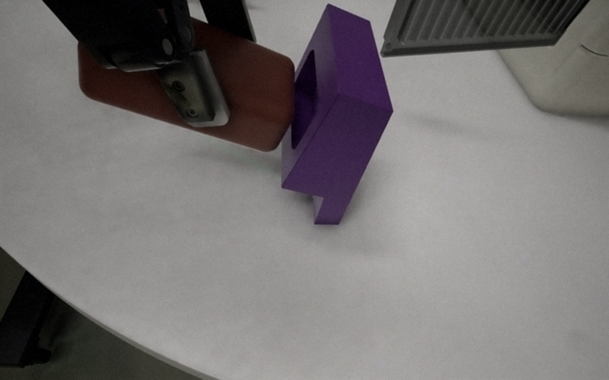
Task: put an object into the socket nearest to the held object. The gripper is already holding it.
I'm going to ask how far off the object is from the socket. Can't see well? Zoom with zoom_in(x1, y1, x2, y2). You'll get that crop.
zoom_in(150, 0, 380, 230)
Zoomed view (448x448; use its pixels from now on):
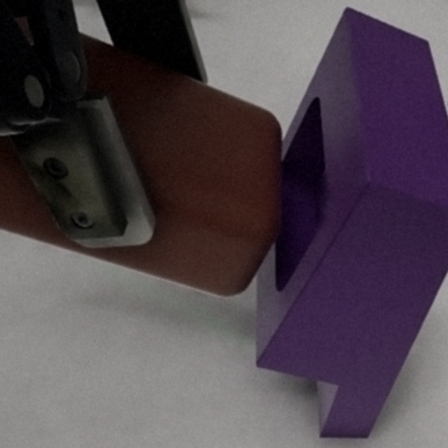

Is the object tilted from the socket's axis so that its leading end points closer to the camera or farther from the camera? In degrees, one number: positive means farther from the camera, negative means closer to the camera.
0

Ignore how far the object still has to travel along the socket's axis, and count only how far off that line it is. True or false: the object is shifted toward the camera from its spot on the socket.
False

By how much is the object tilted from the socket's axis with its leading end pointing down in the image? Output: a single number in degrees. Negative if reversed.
3

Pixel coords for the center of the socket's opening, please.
(297, 192)

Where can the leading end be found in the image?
(266, 210)

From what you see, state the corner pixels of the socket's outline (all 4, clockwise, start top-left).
(318, 85), (328, 212), (275, 303), (274, 177)

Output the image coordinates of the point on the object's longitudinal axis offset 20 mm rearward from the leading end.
(201, 186)

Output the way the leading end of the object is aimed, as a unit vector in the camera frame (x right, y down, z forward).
[0.91, 0.25, 0.34]

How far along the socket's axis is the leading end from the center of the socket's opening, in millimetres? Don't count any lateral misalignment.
7 mm

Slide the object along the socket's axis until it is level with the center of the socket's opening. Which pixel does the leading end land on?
(286, 216)
